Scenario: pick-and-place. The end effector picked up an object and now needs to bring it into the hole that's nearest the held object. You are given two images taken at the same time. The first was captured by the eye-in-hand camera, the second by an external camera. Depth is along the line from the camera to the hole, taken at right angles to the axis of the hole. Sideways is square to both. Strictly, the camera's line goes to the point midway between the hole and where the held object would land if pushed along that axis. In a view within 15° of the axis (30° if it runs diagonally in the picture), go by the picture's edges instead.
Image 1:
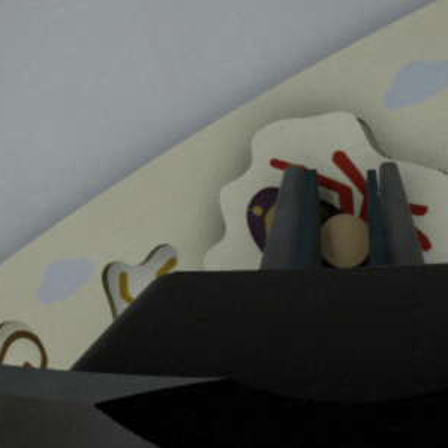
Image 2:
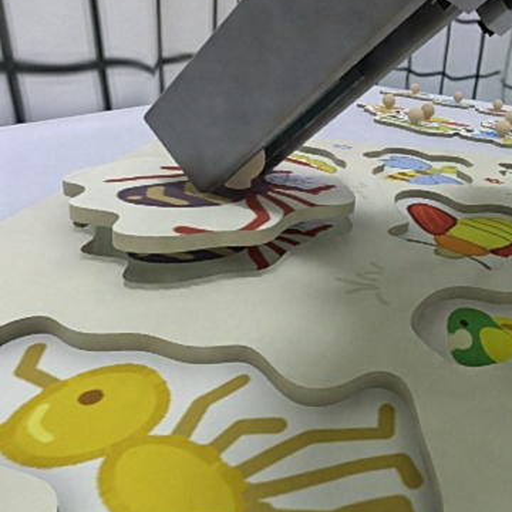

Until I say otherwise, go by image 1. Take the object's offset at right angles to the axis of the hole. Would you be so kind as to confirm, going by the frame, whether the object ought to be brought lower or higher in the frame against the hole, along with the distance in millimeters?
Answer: Higher, 2 mm

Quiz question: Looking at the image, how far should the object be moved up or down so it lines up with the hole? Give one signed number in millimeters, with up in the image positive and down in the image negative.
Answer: +2 mm

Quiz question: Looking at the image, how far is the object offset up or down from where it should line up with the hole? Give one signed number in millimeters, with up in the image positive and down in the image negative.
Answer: -2 mm

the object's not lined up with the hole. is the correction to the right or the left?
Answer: to the right
